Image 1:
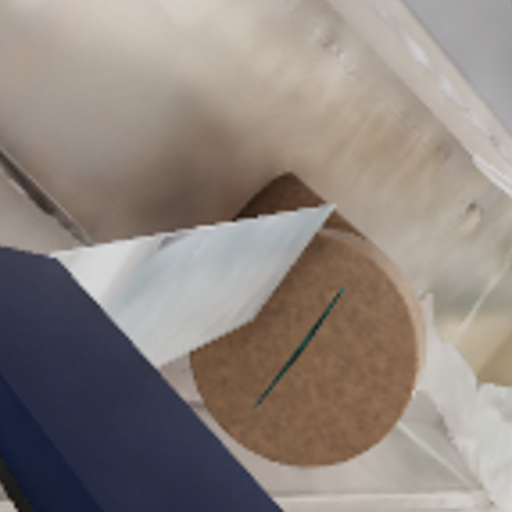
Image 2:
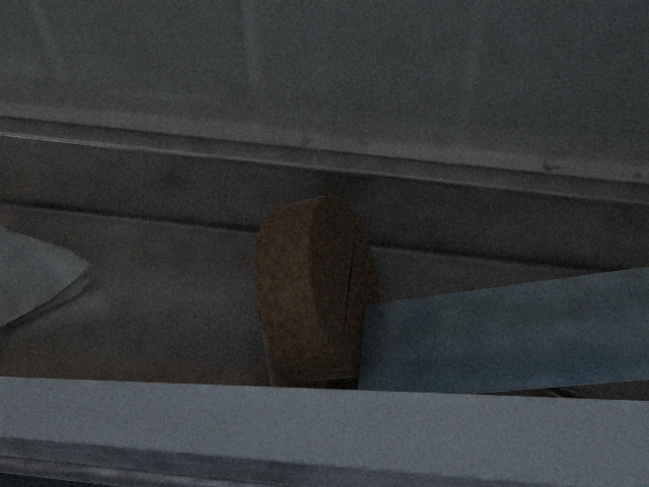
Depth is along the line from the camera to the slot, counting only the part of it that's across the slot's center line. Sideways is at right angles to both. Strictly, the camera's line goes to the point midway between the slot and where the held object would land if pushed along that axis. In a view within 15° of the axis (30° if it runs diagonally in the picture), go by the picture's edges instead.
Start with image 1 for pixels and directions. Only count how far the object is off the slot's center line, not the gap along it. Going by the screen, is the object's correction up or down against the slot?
The correction is down on the screen.

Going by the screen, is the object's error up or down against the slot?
The error is up on the screen.

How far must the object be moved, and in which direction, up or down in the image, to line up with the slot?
26.4 mm down
